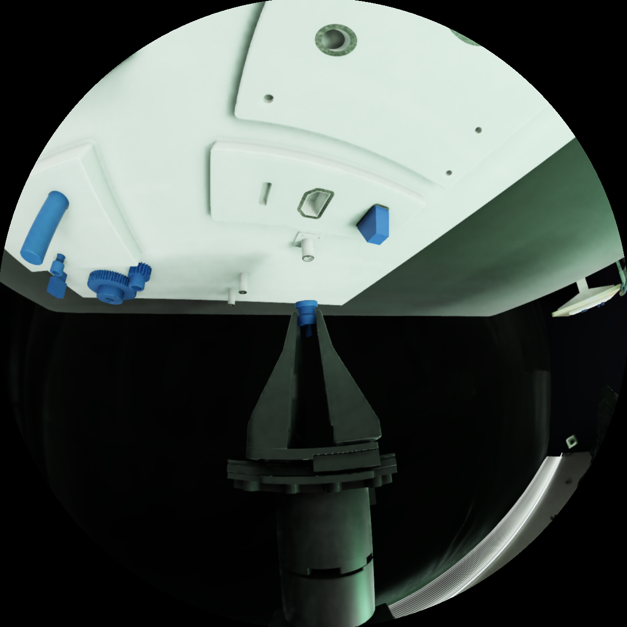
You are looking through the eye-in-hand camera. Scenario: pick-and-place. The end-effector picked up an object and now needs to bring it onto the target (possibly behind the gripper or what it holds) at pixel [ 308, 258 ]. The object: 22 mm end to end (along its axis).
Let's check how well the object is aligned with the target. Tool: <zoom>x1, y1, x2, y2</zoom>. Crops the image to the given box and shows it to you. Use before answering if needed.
<zoom>240, 220, 390, 370</zoom>
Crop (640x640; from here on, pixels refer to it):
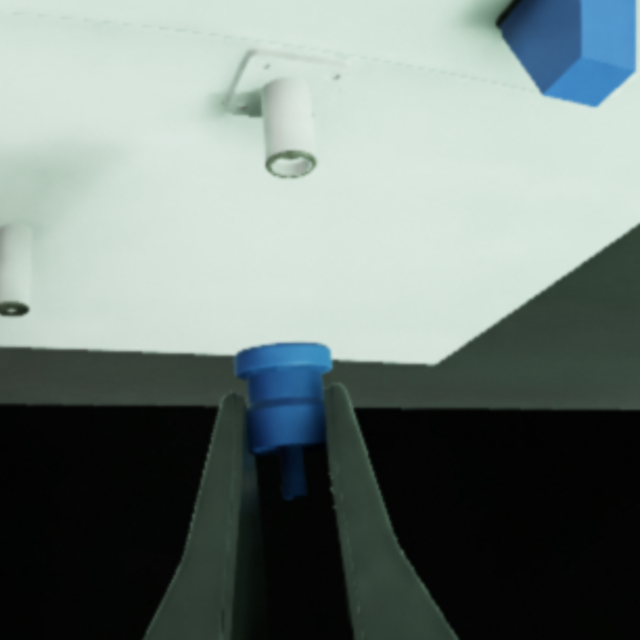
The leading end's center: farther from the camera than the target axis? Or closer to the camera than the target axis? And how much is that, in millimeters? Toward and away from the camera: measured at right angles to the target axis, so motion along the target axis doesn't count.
closer, 0.3 mm
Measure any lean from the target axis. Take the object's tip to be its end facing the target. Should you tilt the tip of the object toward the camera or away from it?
away
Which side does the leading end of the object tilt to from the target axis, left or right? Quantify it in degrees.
left, 1°
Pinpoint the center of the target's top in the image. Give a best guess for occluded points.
(291, 166)
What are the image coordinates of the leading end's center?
(281, 350)
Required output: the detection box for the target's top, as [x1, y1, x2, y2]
[265, 153, 317, 179]
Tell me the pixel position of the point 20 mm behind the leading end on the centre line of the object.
(293, 484)
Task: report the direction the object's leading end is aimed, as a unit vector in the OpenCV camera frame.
[-0.09, -0.99, 0.14]
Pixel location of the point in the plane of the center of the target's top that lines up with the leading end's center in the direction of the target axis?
(269, 167)
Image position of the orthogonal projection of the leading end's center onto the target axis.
(305, 349)
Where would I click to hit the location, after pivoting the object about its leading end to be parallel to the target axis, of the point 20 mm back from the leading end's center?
(291, 482)
